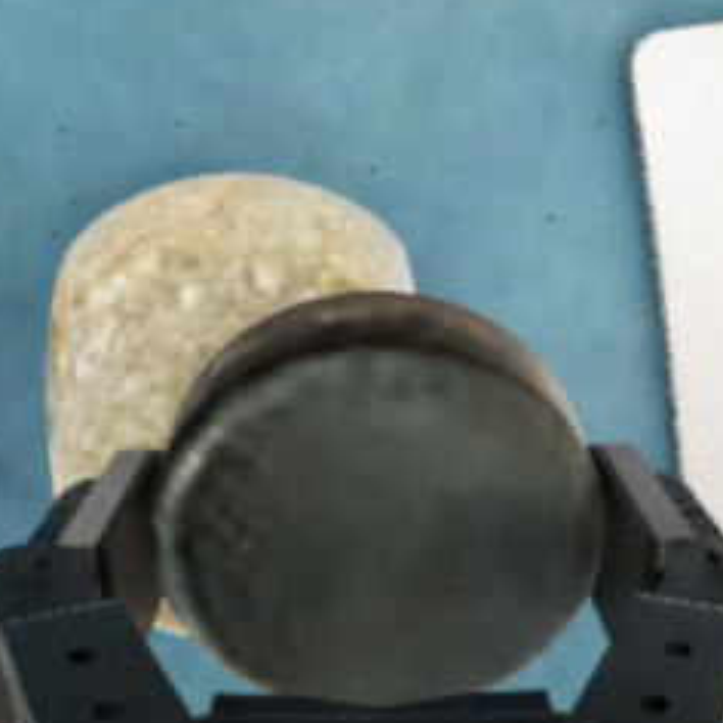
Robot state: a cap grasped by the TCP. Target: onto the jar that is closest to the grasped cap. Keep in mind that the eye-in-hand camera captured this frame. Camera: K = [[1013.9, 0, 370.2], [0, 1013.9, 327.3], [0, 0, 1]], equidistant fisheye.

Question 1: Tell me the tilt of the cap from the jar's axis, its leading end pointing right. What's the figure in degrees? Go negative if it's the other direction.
7
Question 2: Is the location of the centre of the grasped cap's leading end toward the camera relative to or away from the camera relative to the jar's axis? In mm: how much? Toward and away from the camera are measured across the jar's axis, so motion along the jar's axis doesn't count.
toward, 4.5 mm
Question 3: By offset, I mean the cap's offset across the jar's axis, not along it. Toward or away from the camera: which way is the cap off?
Toward the camera
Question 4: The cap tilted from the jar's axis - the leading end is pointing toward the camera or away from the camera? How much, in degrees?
toward, 9°
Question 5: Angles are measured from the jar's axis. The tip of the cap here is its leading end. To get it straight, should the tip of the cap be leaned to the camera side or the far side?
Lean it 9° to the far side.
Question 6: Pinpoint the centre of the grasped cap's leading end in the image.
x=375, y=485
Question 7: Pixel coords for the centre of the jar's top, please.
x=233, y=502
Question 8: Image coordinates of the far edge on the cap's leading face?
x=390, y=642
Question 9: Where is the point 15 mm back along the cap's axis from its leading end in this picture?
x=376, y=540
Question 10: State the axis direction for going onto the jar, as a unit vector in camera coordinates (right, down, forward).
[-0.11, -0.23, 0.97]
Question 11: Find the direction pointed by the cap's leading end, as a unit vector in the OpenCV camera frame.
[0.00, -0.40, 0.92]
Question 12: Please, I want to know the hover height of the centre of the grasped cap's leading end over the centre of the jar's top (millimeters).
9.8 mm
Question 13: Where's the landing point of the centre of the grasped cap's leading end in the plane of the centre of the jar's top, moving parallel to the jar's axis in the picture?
x=369, y=462
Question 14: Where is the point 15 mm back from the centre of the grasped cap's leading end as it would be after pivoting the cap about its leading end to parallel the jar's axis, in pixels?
x=387, y=524
